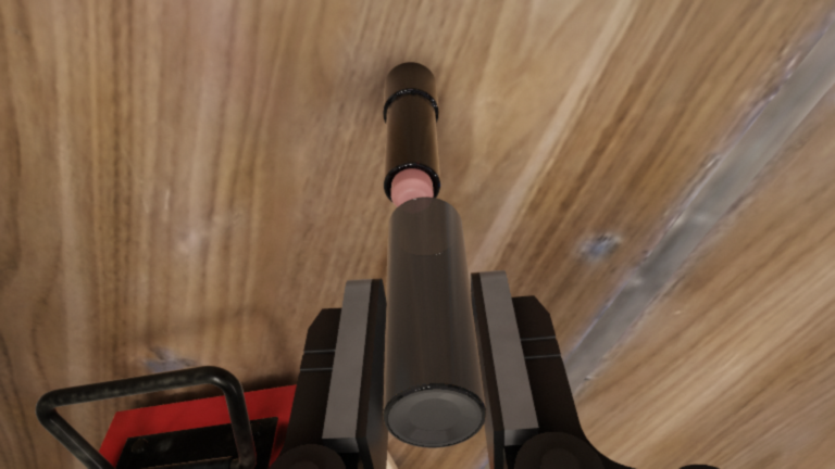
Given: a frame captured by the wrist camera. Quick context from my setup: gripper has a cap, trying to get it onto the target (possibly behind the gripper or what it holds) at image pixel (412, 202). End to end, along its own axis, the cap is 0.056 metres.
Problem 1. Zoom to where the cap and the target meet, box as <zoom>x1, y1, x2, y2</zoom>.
<zoom>320, 120, 550, 350</zoom>
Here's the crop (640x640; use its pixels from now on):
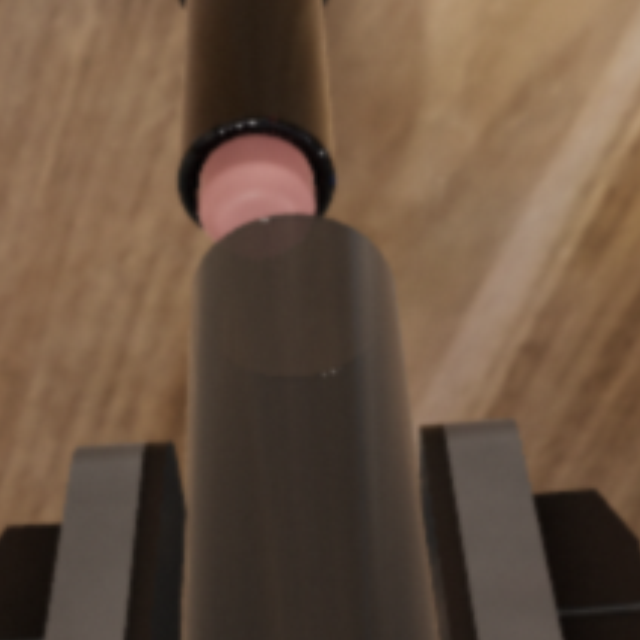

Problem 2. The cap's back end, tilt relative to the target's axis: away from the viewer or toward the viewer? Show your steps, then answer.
Leading end at [292, 299]
30 mm back along its center line: [304, 536]
If it were straight, that would be at [302, 553]
The difference has a component of 16.3 px toward the viewer
At about 8.84 px/mm, that's 16.3 / 8.84 = 1.8 mm
Its back end leans asin(1.8 / 30) = 3° that way, so its leading end points away from the viewer
Answer: toward

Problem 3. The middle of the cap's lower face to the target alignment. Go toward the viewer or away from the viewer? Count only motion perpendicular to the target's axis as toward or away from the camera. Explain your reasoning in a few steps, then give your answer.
Leading end at [292, 299], target at [257, 228]
Gap along the axis ≈ 13.5 mm
Pushed straight on, it lands at [289, 208]
Its miss has a component of 18.5 px toward the viewer
Scale that way ≈ 8.27 px/mm
Offset = 18.5 / 8.27 = 2.2 mm
Answer: away

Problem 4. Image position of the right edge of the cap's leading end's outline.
[395, 296]

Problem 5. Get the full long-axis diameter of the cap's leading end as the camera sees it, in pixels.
206

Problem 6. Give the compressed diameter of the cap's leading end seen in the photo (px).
166

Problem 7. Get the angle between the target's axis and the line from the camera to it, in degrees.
38

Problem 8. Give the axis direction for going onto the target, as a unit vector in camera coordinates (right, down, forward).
[-0.02, -0.65, 0.76]

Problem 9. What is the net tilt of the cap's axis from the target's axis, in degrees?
4
